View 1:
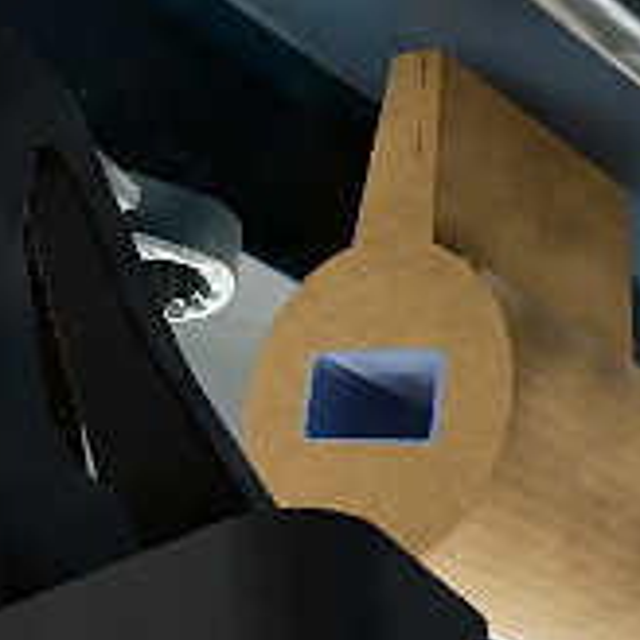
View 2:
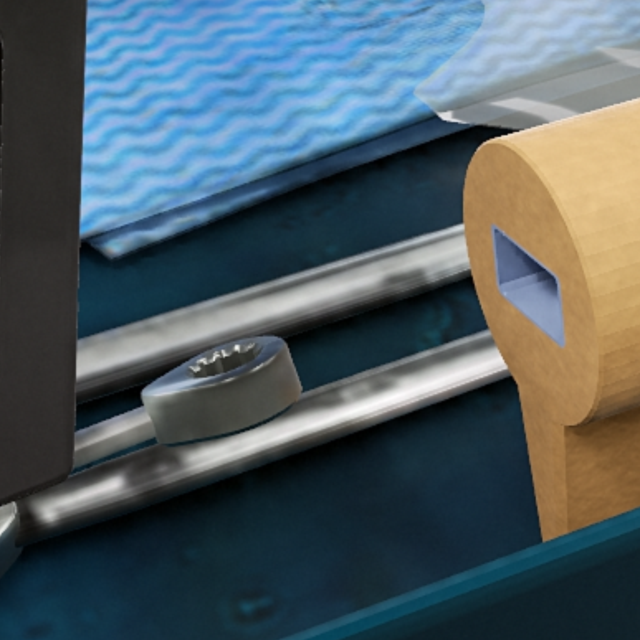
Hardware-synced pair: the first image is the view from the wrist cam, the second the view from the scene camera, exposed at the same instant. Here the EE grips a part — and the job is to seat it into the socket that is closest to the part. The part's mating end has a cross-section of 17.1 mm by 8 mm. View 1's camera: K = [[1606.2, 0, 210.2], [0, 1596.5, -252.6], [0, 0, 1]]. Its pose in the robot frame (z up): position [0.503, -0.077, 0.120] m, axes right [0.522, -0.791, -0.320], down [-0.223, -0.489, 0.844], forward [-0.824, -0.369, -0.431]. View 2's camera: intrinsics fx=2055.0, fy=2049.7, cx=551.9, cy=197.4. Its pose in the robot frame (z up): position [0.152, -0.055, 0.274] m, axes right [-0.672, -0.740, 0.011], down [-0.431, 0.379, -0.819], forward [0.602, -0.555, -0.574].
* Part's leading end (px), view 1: (205, 289)
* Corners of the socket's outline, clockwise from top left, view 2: (493, 226), (556, 278), (562, 345), (500, 290)

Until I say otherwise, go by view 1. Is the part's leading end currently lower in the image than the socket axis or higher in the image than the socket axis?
Higher
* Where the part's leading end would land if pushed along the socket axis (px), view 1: (381, 381)

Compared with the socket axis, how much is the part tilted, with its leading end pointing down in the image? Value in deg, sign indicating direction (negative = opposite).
9
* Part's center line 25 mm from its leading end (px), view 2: (118, 432)
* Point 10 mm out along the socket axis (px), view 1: (324, 371)
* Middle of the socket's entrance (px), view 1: (370, 395)
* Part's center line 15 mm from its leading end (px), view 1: (132, 226)
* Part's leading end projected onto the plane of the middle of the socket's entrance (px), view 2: (524, 292)

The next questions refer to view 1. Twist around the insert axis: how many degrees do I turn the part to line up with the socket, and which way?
14°, clockwise

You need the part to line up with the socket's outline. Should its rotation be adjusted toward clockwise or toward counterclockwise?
It should be adjusted toward clockwise.
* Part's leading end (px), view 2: (293, 364)
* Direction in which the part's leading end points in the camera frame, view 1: [0.54, 0.65, 0.54]

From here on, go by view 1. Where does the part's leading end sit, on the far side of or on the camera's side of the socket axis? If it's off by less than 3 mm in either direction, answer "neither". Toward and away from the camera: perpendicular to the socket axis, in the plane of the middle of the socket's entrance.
neither

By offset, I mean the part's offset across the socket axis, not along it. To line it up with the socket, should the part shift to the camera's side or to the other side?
the other side
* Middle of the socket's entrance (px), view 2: (527, 285)

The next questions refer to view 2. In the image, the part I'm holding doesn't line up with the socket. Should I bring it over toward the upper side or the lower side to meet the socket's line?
upper

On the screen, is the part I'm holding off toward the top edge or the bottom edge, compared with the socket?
bottom
